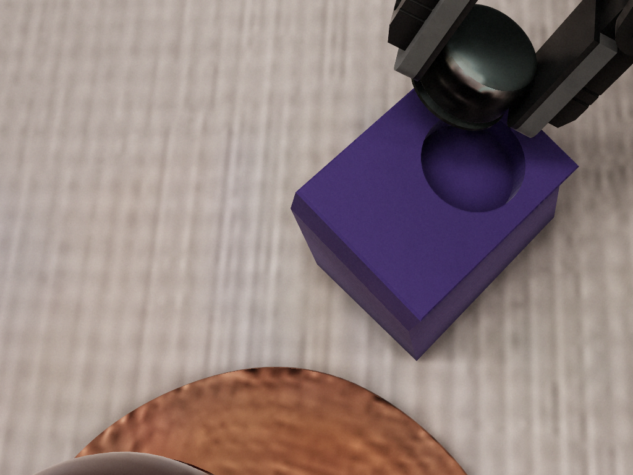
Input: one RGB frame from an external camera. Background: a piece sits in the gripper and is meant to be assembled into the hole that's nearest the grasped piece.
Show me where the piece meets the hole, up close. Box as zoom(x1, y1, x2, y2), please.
zoom(333, 0, 633, 300)
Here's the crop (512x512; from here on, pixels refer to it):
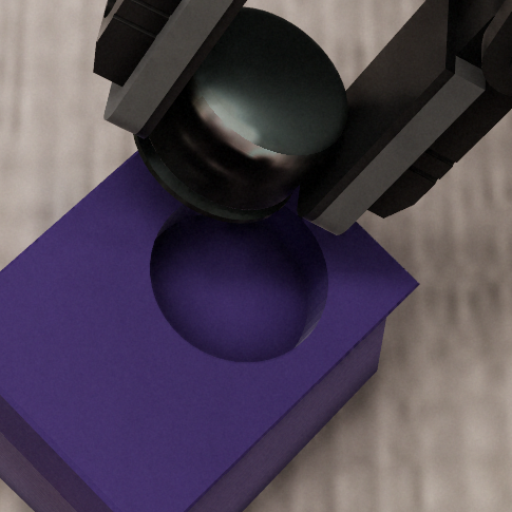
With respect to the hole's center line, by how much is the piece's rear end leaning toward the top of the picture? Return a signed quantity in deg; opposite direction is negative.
12
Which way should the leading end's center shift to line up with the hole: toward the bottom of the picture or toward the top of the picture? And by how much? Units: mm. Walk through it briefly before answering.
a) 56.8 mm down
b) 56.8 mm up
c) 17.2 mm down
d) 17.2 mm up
Leading end at (214, 144), hole at (239, 274)
Gap along the axis ≈ 13.2 mm
Pushed straight in, it lands at (194, 176)
Its miss has a component of 96.1 px toward the top of the picture
Scale that way ≈ 5.58 px/mm
Offset = 96.1 / 5.58 = 17.2 mm
=> c
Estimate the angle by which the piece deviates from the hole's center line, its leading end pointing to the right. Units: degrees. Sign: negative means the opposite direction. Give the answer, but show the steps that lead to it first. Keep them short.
Leading end at (214, 144)
10 mm back along its center line: (245, 108)
If it were straight, that would be at (231, 117)
The difference has a component of 16.0 px to the right
At about 6.27 px/mm, that's 16.0 / 6.27 = 2.6 mm
Its rear end leans asin(2.6 / 10) = 15° that way, so its leading end points to the left
=> -15
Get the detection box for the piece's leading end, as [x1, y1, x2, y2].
[131, 68, 294, 222]
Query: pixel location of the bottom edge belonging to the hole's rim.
(243, 362)
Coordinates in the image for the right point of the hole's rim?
(328, 278)
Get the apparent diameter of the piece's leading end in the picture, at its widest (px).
184
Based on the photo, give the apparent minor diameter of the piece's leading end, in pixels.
128
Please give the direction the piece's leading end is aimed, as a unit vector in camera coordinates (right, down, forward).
[-0.36, 0.44, 0.82]
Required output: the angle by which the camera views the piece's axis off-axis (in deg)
47
